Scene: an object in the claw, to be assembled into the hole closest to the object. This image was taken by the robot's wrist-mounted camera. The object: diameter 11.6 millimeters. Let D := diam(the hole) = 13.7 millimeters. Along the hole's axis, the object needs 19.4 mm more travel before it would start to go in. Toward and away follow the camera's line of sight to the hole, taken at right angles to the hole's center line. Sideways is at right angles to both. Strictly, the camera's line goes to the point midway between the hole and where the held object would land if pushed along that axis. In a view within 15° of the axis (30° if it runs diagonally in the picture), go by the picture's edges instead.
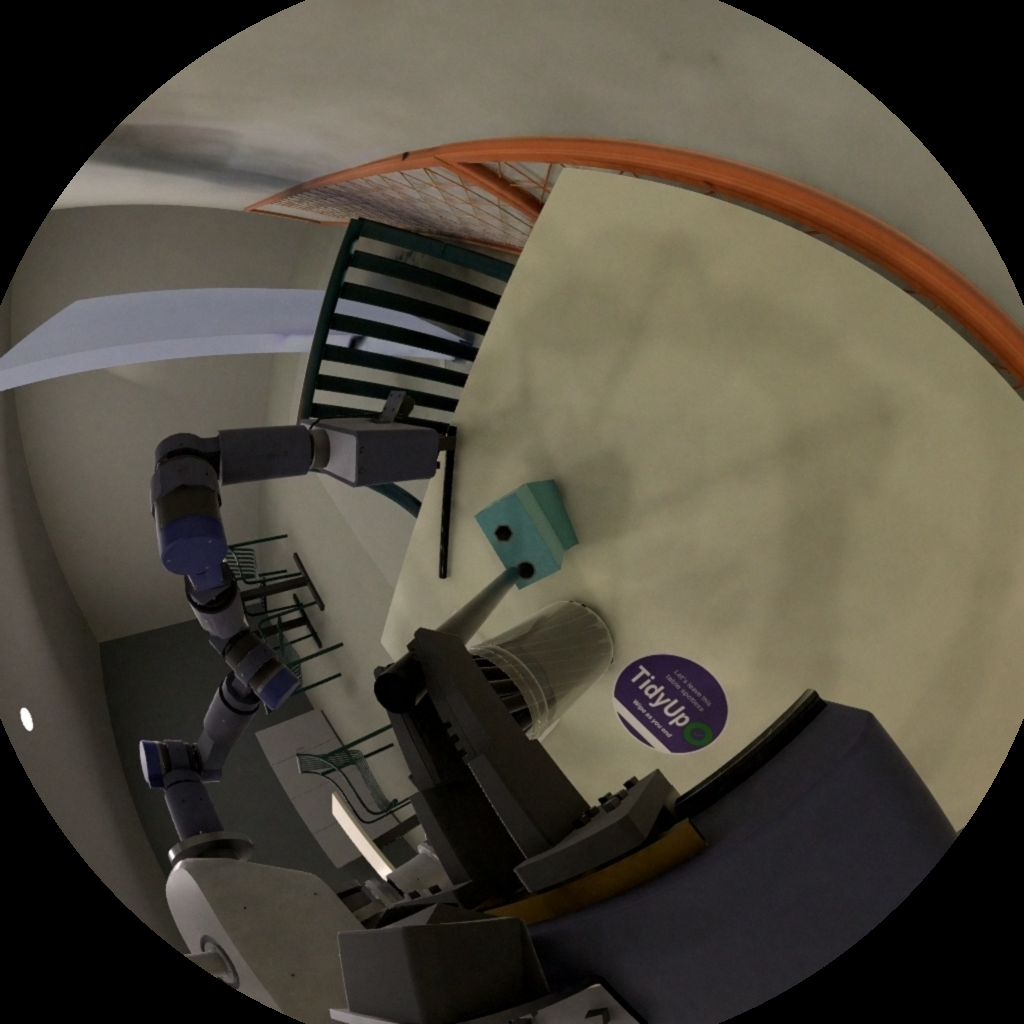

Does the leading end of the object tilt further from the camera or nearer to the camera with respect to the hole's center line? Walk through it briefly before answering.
If it were straight, the object would be seen about 24° from end-on
It's seen about 12° from end-on
Its tail end leans 24 - 12 = 12° nearer to the camera, so its leading end points further from the camera
So: Further

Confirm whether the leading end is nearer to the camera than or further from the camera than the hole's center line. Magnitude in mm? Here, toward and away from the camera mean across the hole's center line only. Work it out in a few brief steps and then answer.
Leading end at (512, 574), hole at (525, 570)
Gap along the axis ≈ 19.4 mm
Pushed straight in, it lands at (517, 565)
Its miss has a component of 0.9 px nearer to the camera
Scale that way ≈ 1.17 px/mm
Offset = 0.9 / 1.17 = 0.8 mm
So: Nearer, 0.8 mm

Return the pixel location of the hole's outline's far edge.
(522, 577)

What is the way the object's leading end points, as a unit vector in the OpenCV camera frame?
[0.15, 0.01, 0.99]

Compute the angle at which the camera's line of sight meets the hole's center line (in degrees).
23°

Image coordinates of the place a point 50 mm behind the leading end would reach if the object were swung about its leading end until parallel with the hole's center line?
(497, 603)
